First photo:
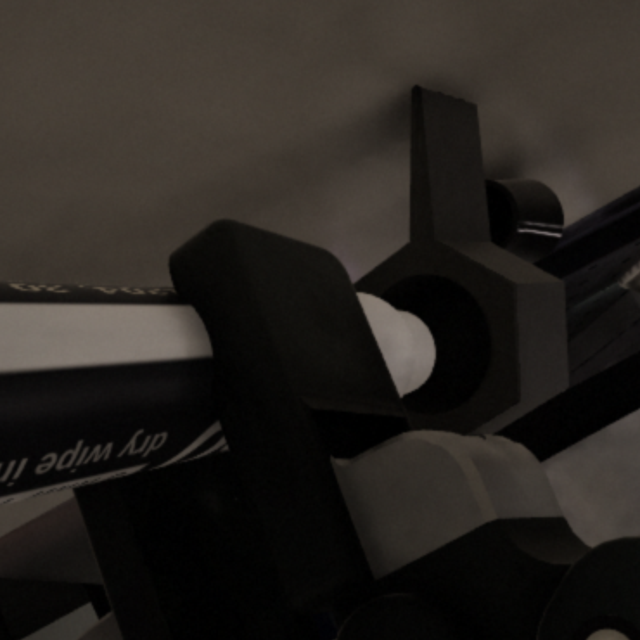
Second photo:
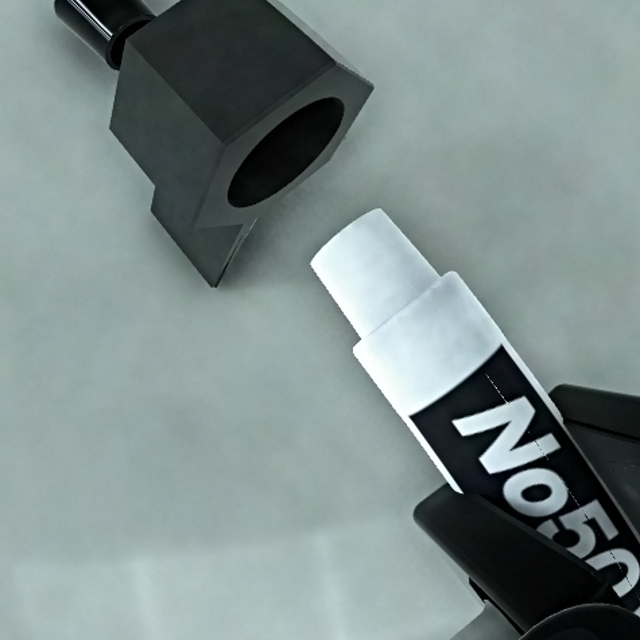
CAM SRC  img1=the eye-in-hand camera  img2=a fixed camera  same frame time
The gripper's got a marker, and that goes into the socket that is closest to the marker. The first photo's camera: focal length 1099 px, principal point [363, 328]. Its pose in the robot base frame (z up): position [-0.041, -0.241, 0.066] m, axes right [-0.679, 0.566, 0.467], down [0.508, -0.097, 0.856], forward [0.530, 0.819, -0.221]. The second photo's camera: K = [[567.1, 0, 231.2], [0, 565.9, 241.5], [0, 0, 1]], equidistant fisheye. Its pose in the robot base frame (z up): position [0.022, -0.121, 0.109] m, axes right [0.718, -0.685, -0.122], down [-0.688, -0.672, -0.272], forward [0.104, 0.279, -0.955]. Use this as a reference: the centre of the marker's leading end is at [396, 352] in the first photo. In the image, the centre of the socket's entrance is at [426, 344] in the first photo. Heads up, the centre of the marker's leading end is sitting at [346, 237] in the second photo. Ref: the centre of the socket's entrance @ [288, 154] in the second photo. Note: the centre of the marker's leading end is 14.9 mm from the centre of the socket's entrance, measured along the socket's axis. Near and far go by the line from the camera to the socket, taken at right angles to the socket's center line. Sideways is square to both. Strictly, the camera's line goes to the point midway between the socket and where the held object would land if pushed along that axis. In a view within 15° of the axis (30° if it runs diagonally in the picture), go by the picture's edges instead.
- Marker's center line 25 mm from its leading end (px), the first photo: [310, 360]
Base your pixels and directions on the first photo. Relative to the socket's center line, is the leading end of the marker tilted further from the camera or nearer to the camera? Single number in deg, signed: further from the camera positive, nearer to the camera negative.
3
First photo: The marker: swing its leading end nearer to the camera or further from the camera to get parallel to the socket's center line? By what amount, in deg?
3° nearer
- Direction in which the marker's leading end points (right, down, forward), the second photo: [-0.56, -0.77, 0.30]
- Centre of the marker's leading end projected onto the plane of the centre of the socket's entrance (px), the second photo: [275, 159]
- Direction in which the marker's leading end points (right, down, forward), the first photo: [0.45, -0.02, 0.89]
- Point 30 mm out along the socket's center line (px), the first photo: [324, 358]
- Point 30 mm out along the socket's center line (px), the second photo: [431, 314]
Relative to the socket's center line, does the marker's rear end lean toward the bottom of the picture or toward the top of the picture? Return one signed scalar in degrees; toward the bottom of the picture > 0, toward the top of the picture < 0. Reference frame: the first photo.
-1
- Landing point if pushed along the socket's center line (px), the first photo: [442, 346]
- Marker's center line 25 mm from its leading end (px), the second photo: [461, 388]
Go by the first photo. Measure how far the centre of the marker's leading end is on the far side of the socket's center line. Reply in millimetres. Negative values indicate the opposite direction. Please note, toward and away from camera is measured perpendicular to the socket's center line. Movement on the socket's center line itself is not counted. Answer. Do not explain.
-2.7
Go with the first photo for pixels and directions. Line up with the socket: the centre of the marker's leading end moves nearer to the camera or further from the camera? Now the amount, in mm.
2.7 mm further
